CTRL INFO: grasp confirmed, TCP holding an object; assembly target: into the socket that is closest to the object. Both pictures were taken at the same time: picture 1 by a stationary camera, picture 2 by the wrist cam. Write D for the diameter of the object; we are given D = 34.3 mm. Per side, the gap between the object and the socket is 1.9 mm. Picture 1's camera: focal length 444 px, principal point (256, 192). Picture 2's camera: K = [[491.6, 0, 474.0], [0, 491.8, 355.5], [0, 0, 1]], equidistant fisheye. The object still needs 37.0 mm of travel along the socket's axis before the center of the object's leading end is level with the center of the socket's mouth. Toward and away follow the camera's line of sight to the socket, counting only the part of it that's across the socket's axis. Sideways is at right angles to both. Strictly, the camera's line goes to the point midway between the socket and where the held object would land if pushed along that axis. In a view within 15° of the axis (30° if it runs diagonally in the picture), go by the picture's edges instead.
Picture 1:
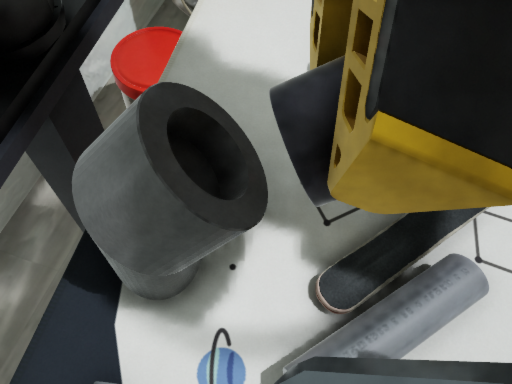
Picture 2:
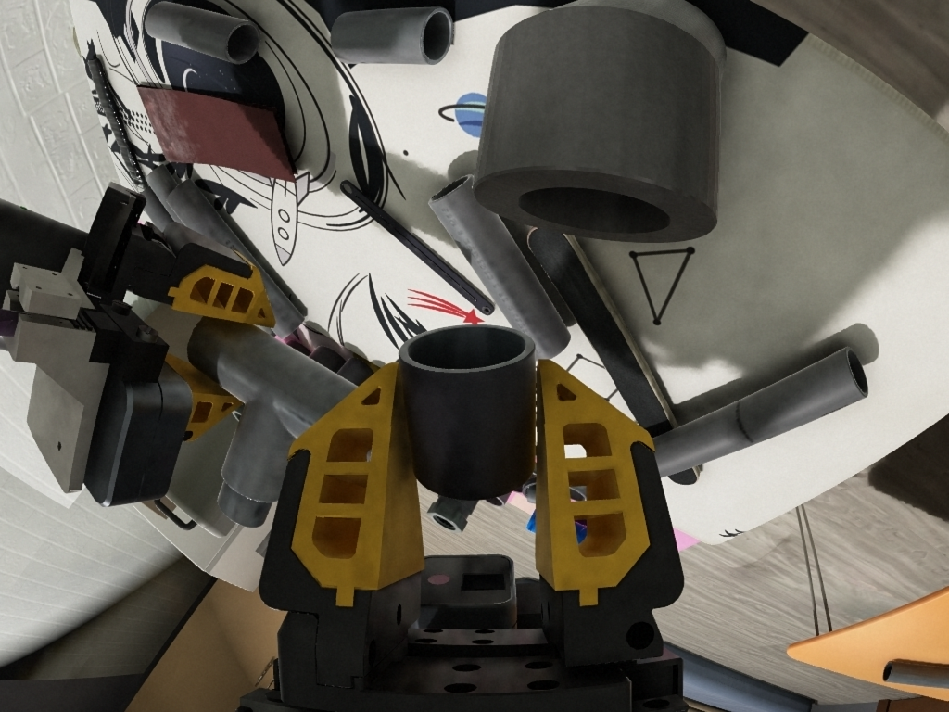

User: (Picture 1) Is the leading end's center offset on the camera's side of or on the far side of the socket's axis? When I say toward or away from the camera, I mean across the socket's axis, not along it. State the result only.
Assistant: Camera's side
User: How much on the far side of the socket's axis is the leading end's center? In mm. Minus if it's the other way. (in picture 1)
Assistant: -22.9
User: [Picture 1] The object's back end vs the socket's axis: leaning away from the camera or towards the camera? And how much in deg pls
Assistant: 17° away
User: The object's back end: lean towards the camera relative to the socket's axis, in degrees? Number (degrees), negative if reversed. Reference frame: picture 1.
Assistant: -17
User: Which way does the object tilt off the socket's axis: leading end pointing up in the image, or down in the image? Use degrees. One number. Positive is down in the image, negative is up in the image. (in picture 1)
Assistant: -14
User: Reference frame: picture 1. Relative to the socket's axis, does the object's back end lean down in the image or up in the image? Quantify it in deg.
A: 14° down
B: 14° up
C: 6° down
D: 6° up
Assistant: A
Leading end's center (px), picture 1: (293, 148)
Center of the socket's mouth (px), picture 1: (210, 152)
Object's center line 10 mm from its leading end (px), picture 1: (328, 134)
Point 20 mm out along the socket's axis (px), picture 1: (250, 121)
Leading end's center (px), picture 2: (466, 345)
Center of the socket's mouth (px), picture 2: (593, 213)
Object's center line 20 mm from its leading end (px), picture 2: (470, 415)
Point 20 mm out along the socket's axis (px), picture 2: (583, 292)
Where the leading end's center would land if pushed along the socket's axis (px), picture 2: (487, 201)
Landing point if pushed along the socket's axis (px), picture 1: (203, 209)
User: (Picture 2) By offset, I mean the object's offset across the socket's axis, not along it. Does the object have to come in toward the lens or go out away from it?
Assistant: in
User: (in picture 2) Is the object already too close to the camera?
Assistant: No
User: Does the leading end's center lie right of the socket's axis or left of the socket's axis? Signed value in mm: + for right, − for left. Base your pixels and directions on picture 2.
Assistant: -26.6
